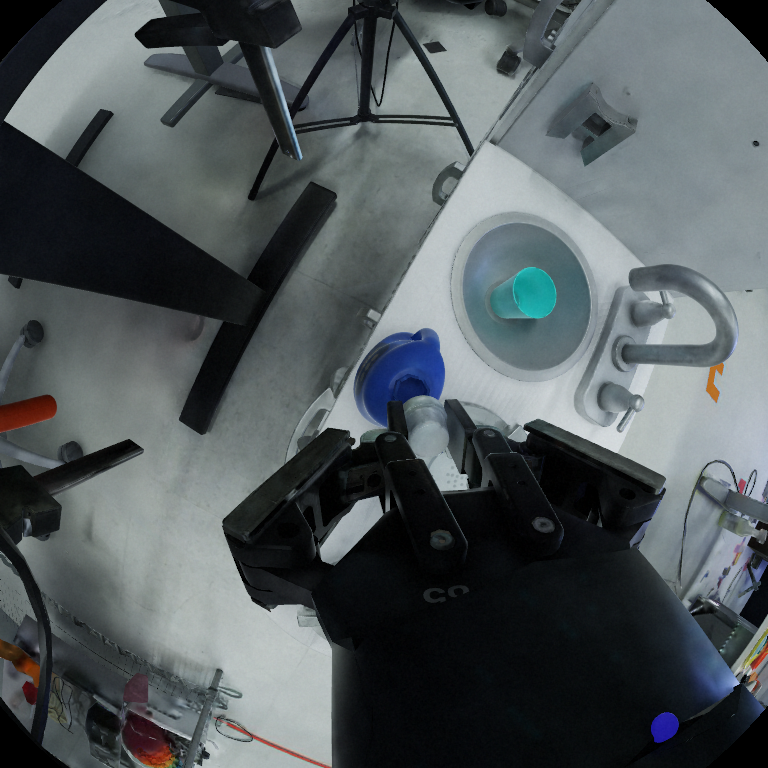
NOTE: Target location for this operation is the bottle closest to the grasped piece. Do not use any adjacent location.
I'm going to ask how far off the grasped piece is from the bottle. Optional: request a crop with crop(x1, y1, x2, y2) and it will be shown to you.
crop(360, 350, 500, 490)
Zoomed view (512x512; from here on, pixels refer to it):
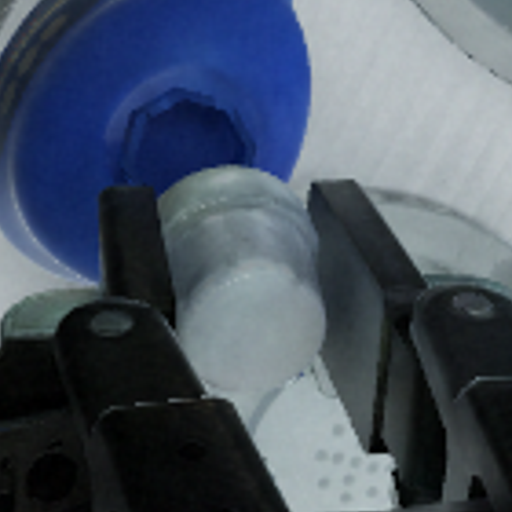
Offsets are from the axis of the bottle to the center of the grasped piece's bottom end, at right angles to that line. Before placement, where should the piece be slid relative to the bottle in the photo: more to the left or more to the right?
It should be slid more to the left.
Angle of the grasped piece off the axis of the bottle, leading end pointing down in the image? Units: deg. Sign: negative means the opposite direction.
-19
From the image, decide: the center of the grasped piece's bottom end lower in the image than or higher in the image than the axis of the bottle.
Lower
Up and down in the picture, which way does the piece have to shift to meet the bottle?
Up
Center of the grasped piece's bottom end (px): (224, 242)
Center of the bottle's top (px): (190, 157)
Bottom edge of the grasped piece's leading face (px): (218, 317)
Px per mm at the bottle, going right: 6.8
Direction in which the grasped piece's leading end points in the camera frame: [-0.06, -0.40, 0.91]
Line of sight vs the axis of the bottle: 12°
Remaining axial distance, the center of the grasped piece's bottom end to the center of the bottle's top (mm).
Unclear when looking along the axis: probably 2 to 21 mm. A side view would settle it.
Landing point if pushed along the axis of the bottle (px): (214, 233)
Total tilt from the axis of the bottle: 19°
